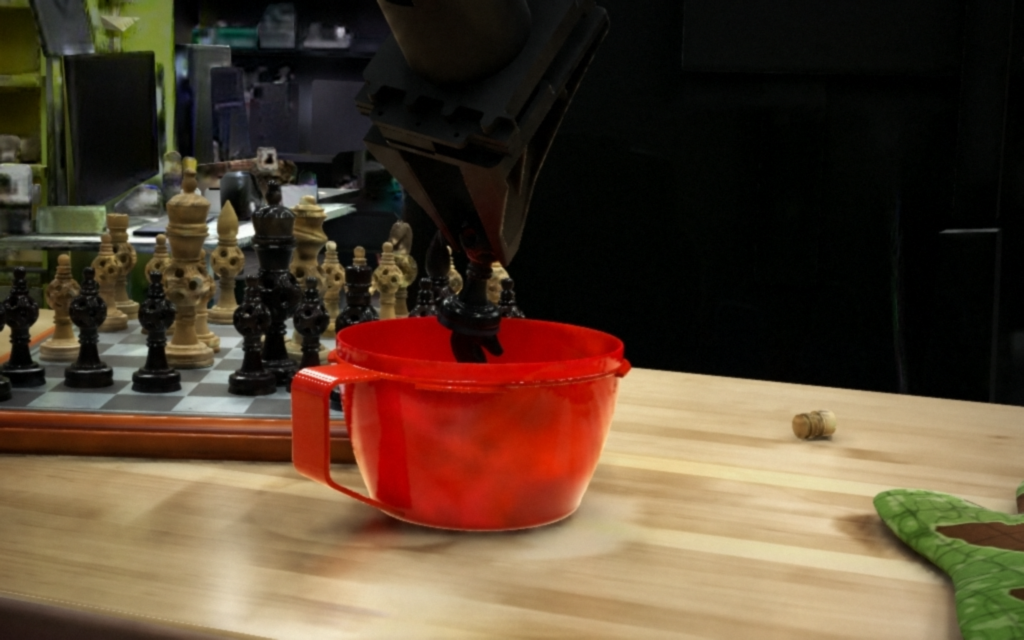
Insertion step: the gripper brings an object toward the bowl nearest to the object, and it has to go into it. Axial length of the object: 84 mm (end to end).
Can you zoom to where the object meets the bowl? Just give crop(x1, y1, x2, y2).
crop(150, 30, 760, 640)
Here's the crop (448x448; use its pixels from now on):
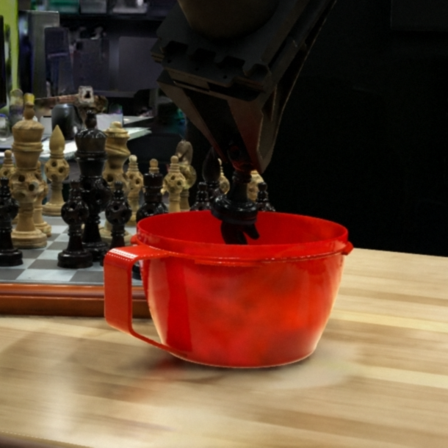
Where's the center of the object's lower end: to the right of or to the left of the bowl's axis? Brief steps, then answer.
Leading end at (233, 216), bowl at (242, 226)
Gap along the axis ≈ 6.2 mm
Pushed straight in, it lands at (233, 225)
Its miss has a component of 9.2 px to the left
Scale that way ≈ 1.53 px/mm
Offset = 9.2 / 1.53 = 6.0 mm
So: Left
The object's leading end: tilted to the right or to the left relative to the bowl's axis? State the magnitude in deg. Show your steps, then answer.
Leading end at (233, 216)
30 mm back along its center line: (242, 173)
If it were straight, that would be at (235, 170)
The difference has a component of 7.4 px to the right
At about 1.54 px/mm, that's 7.4 / 1.54 = 4.8 mm
Its tail end leans asin(4.8 / 30) = 9° that way, so its leading end points to the left
So: 9° left
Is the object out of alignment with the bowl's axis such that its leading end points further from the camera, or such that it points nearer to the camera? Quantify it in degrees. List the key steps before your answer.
If it were straight, the object would be seen about 81° from end-on
It's seen about 70° from end-on
Its tail end leans 81 - 70 = 11° nearer to the camera, so its leading end points further from the camera
So: 11° further
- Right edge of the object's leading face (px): (257, 220)
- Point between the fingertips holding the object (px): (246, 160)
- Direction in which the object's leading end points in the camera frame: [-0.20, 0.92, 0.33]
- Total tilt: 14°
